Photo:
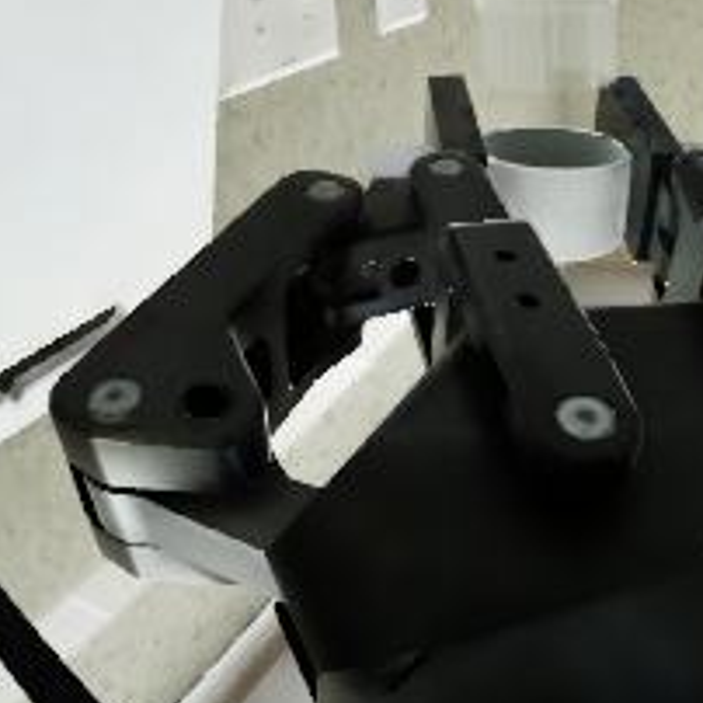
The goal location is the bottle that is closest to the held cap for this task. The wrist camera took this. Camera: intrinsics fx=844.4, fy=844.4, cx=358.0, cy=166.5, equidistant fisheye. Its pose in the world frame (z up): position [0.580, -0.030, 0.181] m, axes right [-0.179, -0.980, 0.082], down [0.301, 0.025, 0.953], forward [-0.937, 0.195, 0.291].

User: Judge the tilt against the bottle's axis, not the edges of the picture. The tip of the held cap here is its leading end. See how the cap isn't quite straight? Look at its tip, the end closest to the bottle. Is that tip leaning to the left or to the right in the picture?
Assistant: Right
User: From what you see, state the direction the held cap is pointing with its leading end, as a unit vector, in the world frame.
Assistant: [0.00, -0.07, -1.00]
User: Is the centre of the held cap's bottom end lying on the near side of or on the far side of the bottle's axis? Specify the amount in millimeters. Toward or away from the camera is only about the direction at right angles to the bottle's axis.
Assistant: Unclear from this view: somewhere between 12 mm to the near side and 2 mm to the far side. A closer look or another angle would help.
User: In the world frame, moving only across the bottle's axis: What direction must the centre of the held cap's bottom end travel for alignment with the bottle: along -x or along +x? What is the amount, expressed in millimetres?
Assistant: Unclear from this view: somewhere between 18 mm -x and 4 mm -x. A closer look or another angle would help.
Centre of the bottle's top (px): (549, 79)
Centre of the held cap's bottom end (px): (549, 146)
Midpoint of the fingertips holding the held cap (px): (528, 117)
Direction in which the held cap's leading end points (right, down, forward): [-0.01, -0.95, -0.31]
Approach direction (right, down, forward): [-0.08, -0.95, -0.29]
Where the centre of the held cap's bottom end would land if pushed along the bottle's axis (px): (548, 87)
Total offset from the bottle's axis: 7 mm
